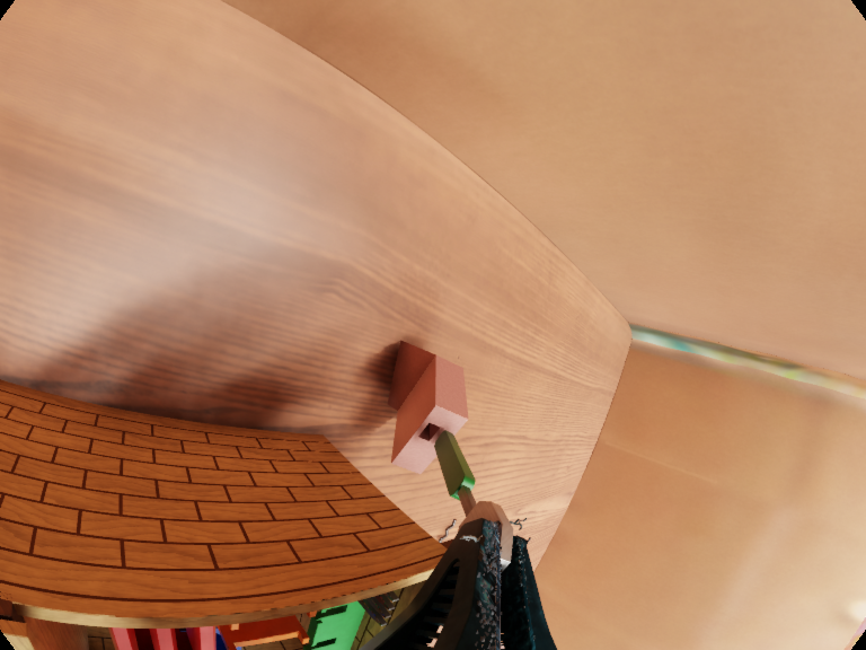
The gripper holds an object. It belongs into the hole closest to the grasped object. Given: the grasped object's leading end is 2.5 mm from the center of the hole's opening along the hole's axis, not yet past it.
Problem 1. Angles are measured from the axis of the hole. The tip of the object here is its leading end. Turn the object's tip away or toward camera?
toward
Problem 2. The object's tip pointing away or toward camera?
away
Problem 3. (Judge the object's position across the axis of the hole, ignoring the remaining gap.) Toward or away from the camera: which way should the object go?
Toward the camera
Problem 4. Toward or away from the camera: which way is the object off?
Away from the camera
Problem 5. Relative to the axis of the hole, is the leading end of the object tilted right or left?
left
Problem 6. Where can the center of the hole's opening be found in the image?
[429, 432]
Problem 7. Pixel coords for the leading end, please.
[443, 438]
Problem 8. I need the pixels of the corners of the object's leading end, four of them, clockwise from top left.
[443, 429], [452, 434], [442, 448], [434, 443]
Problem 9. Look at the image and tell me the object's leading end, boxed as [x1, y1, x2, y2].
[434, 429, 452, 448]
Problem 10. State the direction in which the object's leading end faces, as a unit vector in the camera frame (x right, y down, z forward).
[-0.11, -0.06, 0.99]
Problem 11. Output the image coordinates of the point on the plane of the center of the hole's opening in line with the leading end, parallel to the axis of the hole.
[443, 435]
